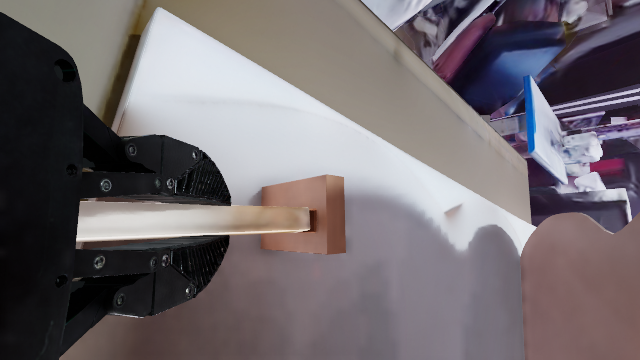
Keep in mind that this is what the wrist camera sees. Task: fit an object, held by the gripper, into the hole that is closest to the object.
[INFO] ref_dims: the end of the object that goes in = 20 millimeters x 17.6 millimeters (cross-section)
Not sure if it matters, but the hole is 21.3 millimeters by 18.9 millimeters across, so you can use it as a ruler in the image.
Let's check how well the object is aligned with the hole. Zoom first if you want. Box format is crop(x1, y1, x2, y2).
crop(200, 140, 340, 280)
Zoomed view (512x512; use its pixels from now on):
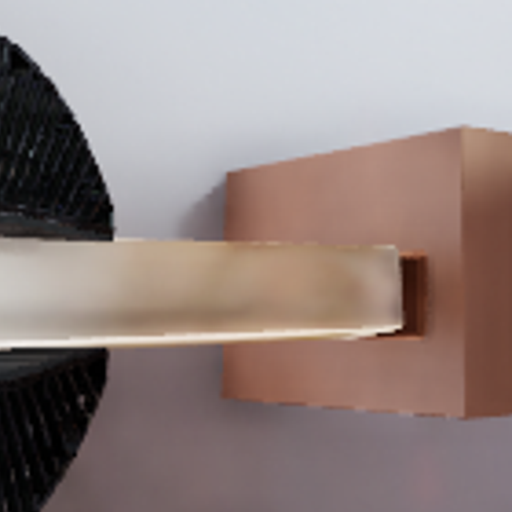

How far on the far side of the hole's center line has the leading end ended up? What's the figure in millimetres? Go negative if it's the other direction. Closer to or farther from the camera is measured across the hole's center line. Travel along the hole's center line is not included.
2.4

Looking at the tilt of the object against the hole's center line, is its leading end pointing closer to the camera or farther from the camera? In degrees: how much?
2 degrees closer

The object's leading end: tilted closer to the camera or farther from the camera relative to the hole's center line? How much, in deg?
2 degrees closer

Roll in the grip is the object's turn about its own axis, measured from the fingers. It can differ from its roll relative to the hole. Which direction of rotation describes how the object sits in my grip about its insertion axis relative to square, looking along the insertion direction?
Counterclockwise

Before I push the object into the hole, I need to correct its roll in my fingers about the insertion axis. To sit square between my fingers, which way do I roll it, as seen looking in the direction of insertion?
Clockwise

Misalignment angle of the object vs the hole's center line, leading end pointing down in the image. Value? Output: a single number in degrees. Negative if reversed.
-1

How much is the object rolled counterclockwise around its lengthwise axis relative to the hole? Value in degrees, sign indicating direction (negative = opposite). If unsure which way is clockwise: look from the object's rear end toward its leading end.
7

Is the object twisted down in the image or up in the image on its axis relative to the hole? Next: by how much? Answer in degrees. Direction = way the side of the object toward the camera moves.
7 degrees up

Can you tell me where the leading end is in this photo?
(376, 292)

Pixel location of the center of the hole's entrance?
(394, 295)

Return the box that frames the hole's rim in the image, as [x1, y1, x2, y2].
[363, 249, 427, 339]

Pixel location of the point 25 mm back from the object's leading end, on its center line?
(278, 293)

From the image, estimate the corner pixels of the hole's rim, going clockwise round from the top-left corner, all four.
(363, 254), (426, 249), (427, 339), (364, 338)

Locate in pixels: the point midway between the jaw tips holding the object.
(39, 294)

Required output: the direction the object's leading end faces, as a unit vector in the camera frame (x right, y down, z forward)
[0.76, 0.08, 0.65]

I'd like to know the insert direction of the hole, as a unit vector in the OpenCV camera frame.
[0.73, 0.10, 0.67]

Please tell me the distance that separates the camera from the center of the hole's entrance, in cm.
24.2 cm

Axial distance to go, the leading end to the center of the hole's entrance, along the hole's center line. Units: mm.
3.3 mm

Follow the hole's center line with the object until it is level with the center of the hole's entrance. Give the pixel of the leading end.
(387, 293)
